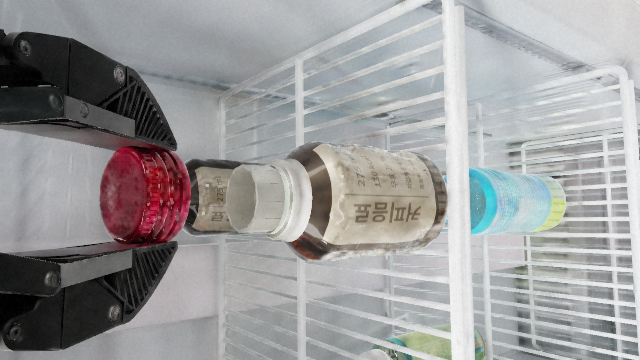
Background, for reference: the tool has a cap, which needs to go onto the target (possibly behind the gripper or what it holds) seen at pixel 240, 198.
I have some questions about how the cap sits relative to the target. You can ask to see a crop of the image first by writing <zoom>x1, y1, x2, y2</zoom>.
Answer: <zoom>50, 60, 350, 360</zoom>
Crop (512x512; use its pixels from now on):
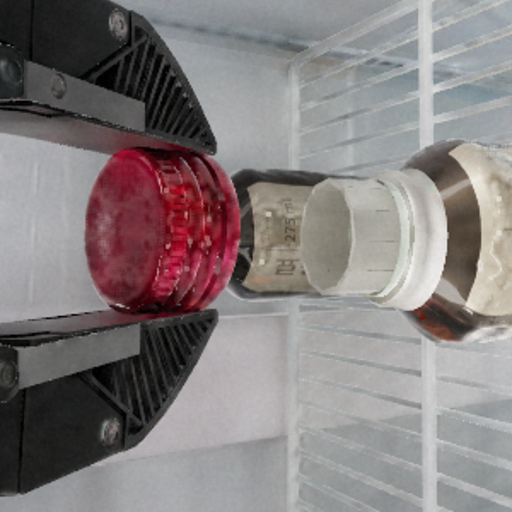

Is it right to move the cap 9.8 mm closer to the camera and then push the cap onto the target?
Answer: Not yet. That move goes the wrong way. Swing the cap's rear end 14° farther from the camera, pivoting on its leading end. Shift the cap 9.8 mm farther from the camera. Then guide it straight on.
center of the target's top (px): (325, 236)
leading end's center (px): (196, 232)
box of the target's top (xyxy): [299, 178, 355, 295]
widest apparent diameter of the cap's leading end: 158 px
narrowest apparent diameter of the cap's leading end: 90 px
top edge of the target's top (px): (327, 178)
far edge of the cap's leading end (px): (153, 231)
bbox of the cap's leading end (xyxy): [154, 153, 244, 311]
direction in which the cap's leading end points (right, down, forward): [0.61, 0.05, 0.79]
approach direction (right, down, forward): [0.79, 0.04, 0.62]
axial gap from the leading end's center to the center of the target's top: 39.8 mm
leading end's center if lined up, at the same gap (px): (183, 234)
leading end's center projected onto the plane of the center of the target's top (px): (342, 234)
